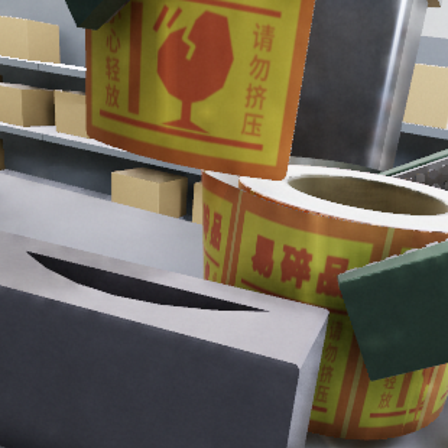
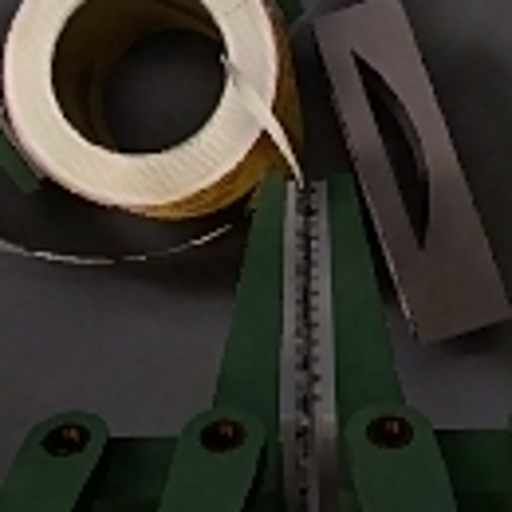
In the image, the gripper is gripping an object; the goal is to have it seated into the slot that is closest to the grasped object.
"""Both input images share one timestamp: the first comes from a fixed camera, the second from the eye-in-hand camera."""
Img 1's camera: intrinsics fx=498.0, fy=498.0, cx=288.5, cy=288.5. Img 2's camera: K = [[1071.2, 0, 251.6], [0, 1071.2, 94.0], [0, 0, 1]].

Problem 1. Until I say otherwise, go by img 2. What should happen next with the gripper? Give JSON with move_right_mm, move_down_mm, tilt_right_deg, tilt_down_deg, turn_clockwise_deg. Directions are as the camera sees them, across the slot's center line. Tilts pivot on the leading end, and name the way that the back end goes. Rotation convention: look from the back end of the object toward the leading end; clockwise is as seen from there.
{"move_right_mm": 26.1, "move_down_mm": -15.8, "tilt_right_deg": -1, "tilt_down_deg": 2, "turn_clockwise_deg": 0}
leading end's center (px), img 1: (174, 160)
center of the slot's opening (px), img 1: (128, 287)
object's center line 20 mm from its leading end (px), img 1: (180, 66)
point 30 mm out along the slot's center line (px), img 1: (130, 121)
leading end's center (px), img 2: (291, 204)
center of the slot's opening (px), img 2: (402, 143)
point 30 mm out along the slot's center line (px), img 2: (408, 128)
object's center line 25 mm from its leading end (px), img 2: (286, 192)
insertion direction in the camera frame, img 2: [0.09, 0.16, 0.98]
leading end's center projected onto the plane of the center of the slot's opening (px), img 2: (296, 209)
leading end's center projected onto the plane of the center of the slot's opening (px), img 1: (170, 240)
